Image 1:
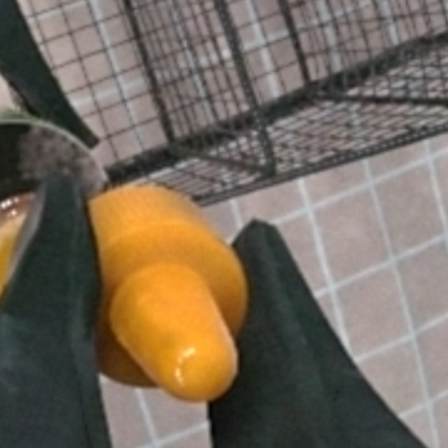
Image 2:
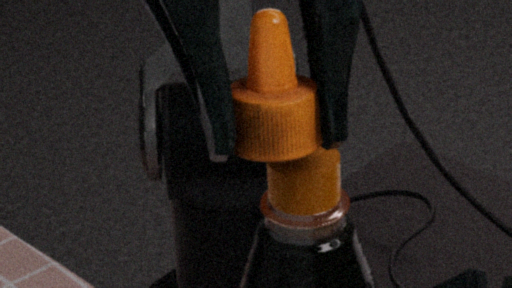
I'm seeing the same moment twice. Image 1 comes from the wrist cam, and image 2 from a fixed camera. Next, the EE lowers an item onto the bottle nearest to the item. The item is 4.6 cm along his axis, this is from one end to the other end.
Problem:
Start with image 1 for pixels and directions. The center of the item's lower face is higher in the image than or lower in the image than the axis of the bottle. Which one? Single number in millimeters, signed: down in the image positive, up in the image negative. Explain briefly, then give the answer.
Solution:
Leading end at (136, 269), bottle at (53, 288)
Gap along the axis ≈ 12.4 mm
Pushed straight on, it lands at (120, 256)
Its miss has a component of 29.6 px up in the image
Scale that way ≈ 5.07 px/mm
Offset = 29.6 / 5.07 = 5.8 mm
So: -5.8
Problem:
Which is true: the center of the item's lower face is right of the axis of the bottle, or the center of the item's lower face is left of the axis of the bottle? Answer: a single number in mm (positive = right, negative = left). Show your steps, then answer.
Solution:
Leading end at (136, 269), bottle at (53, 288)
Gap along the axis ≈ 12.4 mm
Pushed straight on, it lands at (120, 256)
Its miss has a component of 66.8 px right
Scale that way ≈ 5.18 px/mm
Offset = 66.8 / 5.18 = 12.9 mm
So: 12.9
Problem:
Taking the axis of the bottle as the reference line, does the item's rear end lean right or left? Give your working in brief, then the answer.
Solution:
Leading end at (136, 269)
30 mm back along its center line: (175, 333)
If it were straight, that would be at (184, 310)
The difference has a component of 8.6 px left
At about 6.44 px/mm, that's 8.6 / 6.44 = 1.3 mm
Its rear end leans asin(1.3 / 30) = 2° that way, so its leading end points right
So: Left
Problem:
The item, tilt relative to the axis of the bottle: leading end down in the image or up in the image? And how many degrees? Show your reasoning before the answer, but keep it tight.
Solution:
Leading end at (136, 269)
30 mm back along its center line: (175, 333)
If it were straight, that would be at (184, 310)
The difference has a component of 23.2 px down in the image
At about 6.34 px/mm, that's 23.2 / 6.34 = 3.7 mm
Its rear end leans asin(3.7 / 30) = 7° that way, so its leading end points up in the image
So: Up, 7°
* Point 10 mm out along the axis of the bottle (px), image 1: (62, 301)
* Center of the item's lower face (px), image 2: (275, 143)
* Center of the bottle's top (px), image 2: (303, 157)
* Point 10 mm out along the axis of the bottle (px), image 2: (302, 131)
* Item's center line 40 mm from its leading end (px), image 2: (269, 27)
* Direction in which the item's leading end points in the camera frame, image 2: [0.05, 0.92, 0.40]
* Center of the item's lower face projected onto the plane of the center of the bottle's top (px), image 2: (276, 174)
